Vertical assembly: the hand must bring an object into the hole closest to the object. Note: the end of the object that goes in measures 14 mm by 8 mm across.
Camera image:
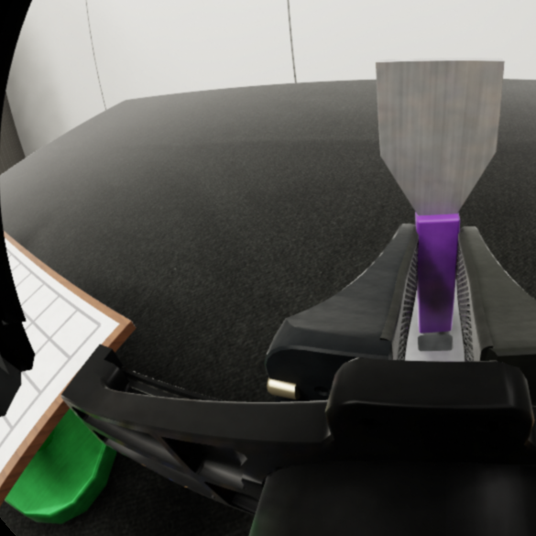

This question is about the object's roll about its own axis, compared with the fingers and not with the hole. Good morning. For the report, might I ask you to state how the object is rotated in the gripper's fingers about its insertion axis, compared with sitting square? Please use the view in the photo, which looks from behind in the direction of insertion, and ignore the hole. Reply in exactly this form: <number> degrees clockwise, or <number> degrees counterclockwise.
7 degrees counterclockwise

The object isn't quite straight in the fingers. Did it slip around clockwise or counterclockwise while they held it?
It slipped around counterclockwise, 7 degrees.

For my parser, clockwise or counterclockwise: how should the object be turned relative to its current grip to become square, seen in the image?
clockwise

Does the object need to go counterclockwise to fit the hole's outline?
No

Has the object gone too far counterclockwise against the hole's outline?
Yes

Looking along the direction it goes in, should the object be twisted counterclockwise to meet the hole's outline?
No.

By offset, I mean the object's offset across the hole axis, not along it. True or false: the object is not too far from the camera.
False

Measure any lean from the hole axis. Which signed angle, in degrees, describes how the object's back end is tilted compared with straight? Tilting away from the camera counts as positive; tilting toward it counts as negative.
-4°
